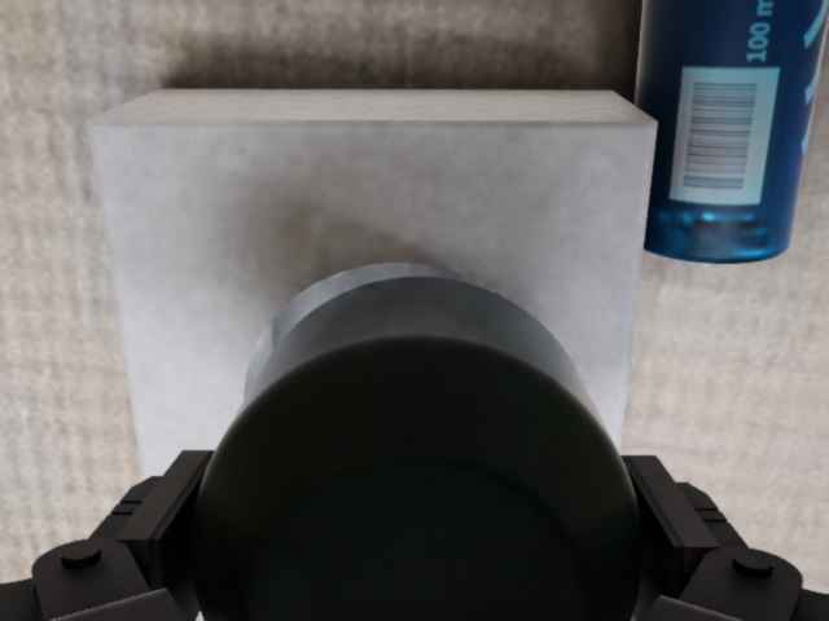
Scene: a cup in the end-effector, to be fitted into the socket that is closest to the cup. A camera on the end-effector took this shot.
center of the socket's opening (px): (400, 411)
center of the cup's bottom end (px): (419, 450)
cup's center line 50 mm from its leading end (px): (416, 561)
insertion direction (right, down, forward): [0.03, -0.39, 0.92]
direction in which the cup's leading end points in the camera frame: [0.01, -0.17, 0.99]
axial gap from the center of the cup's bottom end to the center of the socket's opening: 23.7 mm
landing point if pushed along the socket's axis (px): (421, 397)
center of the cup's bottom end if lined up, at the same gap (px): (395, 466)
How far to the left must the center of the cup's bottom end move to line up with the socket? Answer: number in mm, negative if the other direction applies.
+4.8
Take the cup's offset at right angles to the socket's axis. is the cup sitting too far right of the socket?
yes
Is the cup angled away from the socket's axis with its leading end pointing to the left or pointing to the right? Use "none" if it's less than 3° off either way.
none
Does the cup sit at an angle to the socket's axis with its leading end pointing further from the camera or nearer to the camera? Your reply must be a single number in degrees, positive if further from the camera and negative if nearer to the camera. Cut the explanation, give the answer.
+13
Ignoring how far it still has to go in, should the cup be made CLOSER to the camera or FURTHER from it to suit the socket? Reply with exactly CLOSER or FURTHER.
FURTHER
